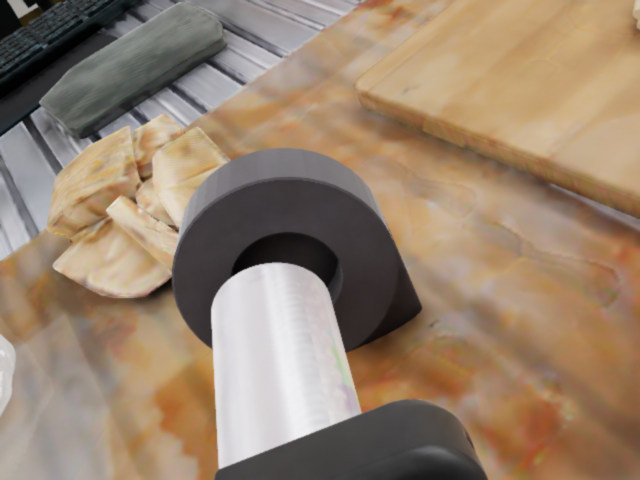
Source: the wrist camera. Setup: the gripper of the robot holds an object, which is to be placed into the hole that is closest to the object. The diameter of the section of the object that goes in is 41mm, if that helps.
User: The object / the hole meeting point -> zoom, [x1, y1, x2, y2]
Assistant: [50, 110, 420, 480]
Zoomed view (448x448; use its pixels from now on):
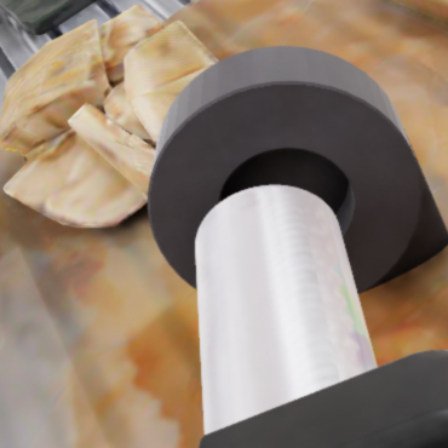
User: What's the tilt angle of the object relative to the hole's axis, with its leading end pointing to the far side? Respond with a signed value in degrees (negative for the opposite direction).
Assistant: -8
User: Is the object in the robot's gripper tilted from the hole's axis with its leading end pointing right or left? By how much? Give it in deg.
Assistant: 4° left
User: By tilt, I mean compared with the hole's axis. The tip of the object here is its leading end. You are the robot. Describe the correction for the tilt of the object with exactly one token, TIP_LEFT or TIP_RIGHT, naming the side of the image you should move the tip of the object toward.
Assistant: TIP_RIGHT
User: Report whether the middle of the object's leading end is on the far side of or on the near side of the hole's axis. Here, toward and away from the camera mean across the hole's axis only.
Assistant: Near side
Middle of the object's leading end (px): (268, 239)
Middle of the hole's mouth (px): (286, 208)
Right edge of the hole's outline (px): (354, 203)
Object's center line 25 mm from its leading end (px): (278, 304)
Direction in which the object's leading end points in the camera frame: [-0.16, -0.59, 0.79]
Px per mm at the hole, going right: 3.2
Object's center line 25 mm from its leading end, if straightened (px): (271, 294)
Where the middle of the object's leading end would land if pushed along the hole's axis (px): (265, 195)
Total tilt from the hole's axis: 9°
